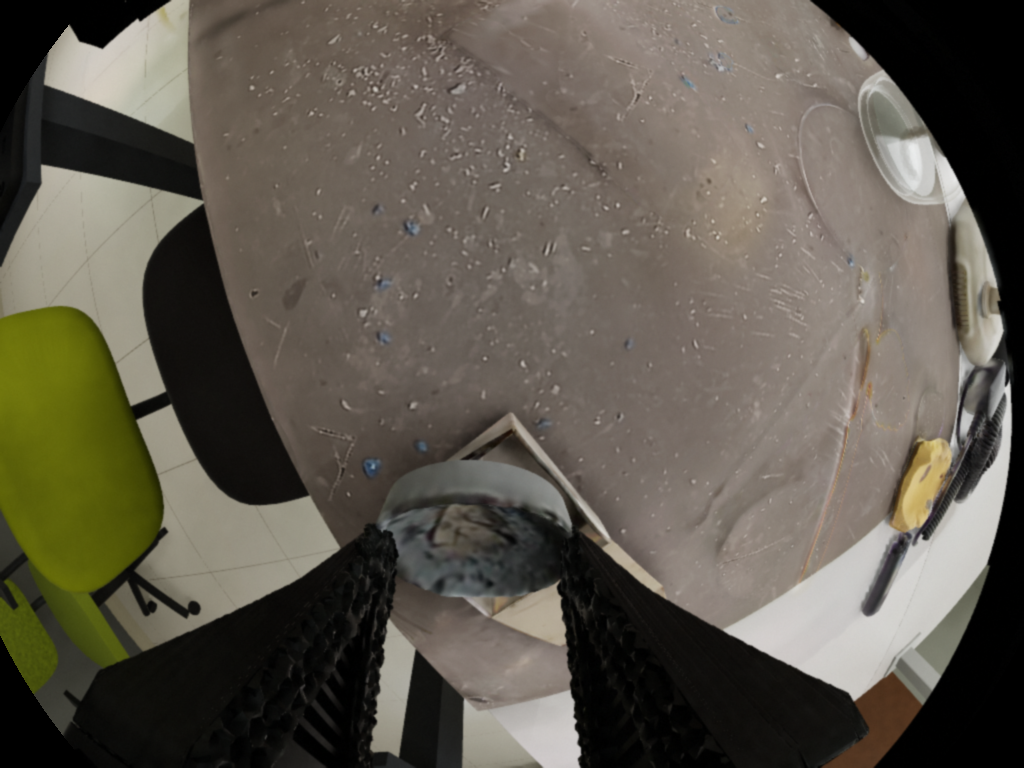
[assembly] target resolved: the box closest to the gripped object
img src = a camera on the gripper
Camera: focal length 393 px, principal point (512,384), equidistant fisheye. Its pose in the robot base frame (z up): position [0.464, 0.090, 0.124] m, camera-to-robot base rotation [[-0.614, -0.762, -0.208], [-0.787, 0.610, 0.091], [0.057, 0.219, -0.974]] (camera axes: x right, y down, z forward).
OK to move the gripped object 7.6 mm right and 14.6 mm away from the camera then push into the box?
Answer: Not yet. Swing the gripped object's tail end 22° toward the camera, pivoting on its leading end. Then make that move, and push it straight in.
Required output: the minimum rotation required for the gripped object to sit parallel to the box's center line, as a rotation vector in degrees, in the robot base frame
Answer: [14, 17, 0]
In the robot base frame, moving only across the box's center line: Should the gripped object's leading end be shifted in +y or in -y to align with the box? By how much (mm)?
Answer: +y, 3.3 mm
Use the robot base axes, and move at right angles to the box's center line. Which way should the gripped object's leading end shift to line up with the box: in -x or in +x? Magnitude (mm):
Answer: -x, 16.1 mm
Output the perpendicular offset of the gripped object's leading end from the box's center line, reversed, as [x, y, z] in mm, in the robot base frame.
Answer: [-16.1, 3.3, 0.0]
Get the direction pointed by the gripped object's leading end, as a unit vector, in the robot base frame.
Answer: [0.29, -0.25, -0.92]
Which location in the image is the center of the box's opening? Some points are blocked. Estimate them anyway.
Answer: (501,538)
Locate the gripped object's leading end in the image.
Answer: (475,519)
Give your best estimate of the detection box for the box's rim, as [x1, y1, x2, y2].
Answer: [387, 432, 609, 616]
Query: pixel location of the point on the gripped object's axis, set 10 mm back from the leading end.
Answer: (474,550)
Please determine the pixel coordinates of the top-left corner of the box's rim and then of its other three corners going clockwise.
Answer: (387,524), (514,432), (609,544), (491,616)
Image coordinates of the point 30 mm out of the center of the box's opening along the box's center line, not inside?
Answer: (505,605)
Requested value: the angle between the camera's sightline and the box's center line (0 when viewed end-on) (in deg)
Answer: 35°
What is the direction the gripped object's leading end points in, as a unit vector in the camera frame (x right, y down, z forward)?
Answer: [-0.04, -0.57, 0.82]
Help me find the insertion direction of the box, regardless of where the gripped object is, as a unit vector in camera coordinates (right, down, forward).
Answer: [-0.06, -0.22, 0.97]
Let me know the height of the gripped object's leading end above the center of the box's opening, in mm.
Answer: 11.2 mm
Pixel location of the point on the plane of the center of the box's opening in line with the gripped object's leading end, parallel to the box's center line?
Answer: (476,499)
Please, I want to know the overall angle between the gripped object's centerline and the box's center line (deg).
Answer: 22°
